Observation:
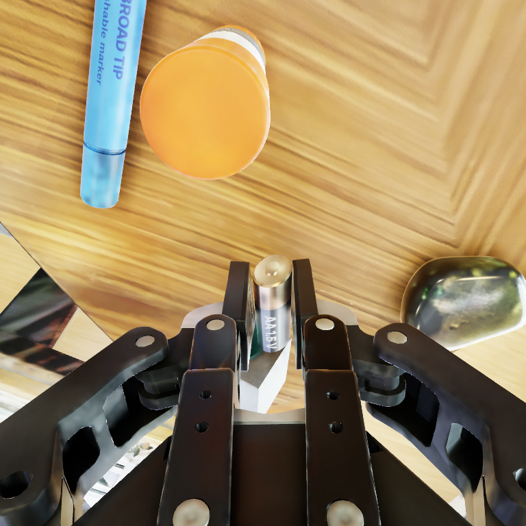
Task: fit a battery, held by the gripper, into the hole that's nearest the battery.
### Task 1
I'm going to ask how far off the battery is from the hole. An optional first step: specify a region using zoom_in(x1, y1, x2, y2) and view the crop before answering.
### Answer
zoom_in(190, 210, 350, 370)
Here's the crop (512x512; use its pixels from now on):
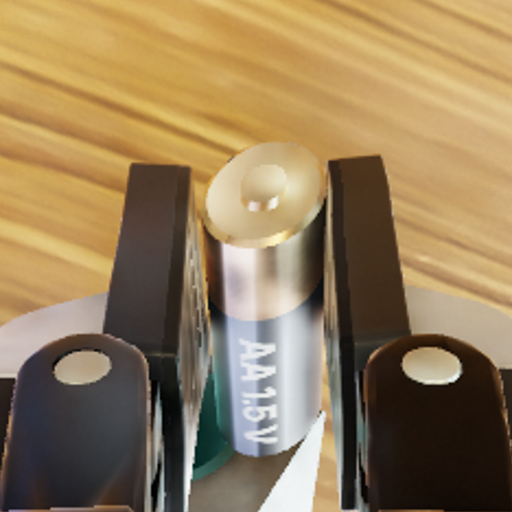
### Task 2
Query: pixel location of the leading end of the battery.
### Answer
(268, 413)
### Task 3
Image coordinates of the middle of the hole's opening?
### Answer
(180, 427)
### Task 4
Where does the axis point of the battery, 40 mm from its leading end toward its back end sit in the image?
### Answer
(264, 237)
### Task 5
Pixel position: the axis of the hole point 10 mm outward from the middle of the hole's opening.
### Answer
(180, 385)
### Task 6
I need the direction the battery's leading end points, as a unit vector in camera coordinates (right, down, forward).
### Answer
[0.03, 0.64, 0.77]
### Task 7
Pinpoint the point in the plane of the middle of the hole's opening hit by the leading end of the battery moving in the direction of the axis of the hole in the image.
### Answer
(267, 424)
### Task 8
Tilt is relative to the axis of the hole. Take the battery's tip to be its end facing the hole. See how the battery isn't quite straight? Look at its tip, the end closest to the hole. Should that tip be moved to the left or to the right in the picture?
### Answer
Left
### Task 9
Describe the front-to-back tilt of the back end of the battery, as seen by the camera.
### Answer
Leaning toward the camera
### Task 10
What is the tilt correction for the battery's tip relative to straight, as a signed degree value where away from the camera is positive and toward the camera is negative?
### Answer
-4°
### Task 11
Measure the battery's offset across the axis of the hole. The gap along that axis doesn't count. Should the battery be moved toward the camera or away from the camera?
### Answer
toward the camera
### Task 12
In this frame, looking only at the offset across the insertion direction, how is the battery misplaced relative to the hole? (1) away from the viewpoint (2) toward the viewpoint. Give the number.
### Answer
1
